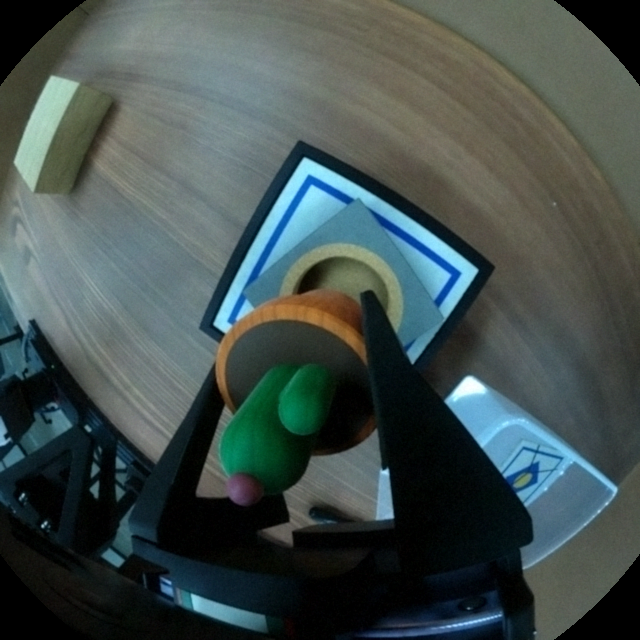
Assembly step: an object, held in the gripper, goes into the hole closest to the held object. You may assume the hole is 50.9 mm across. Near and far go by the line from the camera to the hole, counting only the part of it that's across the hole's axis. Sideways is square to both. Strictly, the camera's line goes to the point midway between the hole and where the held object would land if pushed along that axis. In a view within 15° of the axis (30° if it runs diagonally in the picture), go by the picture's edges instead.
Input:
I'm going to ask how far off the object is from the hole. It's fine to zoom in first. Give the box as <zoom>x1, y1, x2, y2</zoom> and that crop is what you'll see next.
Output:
<zoom>80, 170, 450, 540</zoom>
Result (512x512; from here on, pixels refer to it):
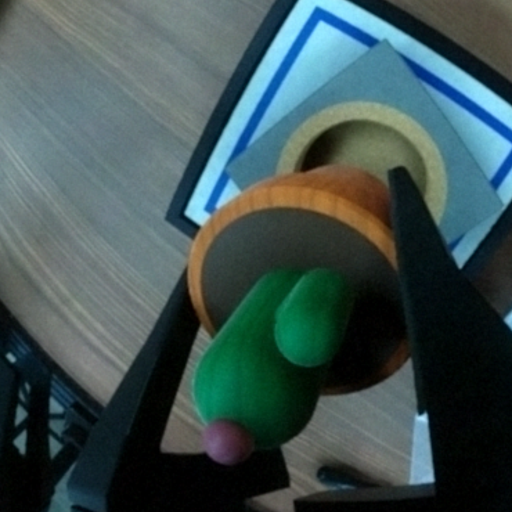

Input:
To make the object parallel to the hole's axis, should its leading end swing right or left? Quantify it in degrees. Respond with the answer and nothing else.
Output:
left, 1 deg

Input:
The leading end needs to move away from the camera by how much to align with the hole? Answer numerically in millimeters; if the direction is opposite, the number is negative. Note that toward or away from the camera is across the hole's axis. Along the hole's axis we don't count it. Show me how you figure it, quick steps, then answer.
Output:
Leading end at (340, 224), hole at (359, 189)
Gap along the axis ≈ 5.0 mm
Pushed straight in, it lands at (342, 220)
Its miss has a component of 35.1 px away from the camera
Scale that way ≈ 2.63 px/mm
Offset = 35.1 / 2.63 = 13.3 mm
Answer: -13.3

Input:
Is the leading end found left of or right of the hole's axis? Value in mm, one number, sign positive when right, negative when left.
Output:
-1.4

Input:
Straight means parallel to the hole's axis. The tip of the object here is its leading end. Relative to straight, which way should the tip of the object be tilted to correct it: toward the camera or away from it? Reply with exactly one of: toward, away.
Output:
away

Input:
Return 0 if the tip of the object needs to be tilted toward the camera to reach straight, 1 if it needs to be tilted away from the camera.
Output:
1
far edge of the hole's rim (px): (334, 249)
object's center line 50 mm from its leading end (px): (303, 297)
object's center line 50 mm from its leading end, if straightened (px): (313, 285)
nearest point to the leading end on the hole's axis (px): (358, 192)
